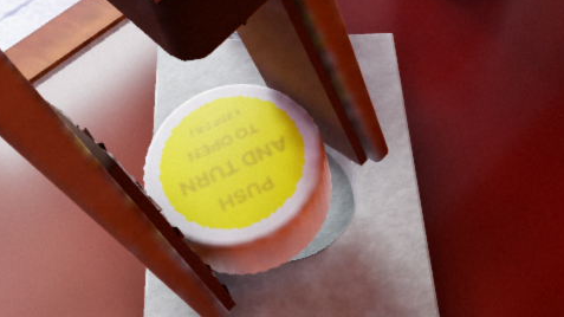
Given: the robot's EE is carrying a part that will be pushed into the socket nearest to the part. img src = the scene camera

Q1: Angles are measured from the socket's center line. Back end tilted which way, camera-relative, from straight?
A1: Toward the camera.
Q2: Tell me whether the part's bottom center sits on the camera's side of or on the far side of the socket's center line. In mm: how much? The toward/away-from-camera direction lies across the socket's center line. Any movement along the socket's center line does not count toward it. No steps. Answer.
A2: camera's side, 10.7 mm
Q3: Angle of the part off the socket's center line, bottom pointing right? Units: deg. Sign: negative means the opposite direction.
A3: 9
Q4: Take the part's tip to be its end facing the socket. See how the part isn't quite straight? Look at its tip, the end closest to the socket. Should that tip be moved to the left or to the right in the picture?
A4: Left
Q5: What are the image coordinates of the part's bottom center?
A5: (245, 190)
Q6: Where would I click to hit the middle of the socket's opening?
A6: (274, 184)
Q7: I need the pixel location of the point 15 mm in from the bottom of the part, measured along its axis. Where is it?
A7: (230, 159)
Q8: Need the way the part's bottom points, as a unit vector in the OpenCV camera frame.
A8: [0.20, 0.51, 0.84]
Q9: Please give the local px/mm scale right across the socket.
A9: 4.1
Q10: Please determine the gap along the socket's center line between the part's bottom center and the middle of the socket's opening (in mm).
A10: 17.4 mm
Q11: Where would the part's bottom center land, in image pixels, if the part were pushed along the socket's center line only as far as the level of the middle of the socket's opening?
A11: (247, 226)
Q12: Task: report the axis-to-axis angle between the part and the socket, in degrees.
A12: 10 deg
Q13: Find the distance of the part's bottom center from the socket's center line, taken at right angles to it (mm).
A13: 12.6 mm
